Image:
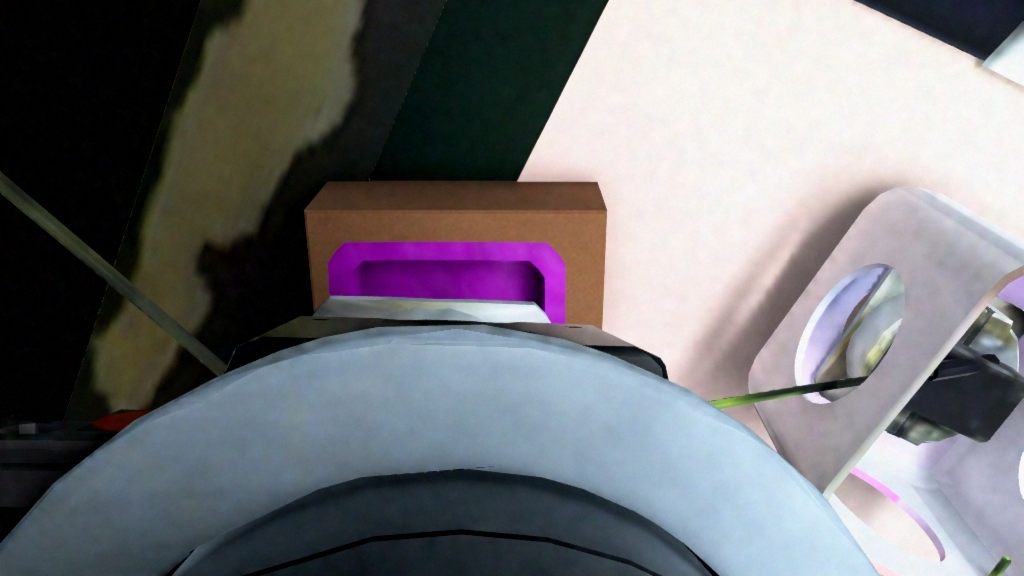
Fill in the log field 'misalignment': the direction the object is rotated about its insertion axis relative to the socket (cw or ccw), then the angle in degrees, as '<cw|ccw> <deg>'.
cw 4
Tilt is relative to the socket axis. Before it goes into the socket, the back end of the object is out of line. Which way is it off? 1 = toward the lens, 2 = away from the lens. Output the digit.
1
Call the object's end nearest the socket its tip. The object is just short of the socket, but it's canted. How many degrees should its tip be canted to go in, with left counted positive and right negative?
-4°
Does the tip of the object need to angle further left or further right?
Further right
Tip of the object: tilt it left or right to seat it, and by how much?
Right by 4°
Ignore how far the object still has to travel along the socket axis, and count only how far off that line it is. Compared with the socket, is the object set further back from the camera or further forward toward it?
Further forward
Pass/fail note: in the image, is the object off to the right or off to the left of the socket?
Off to the left
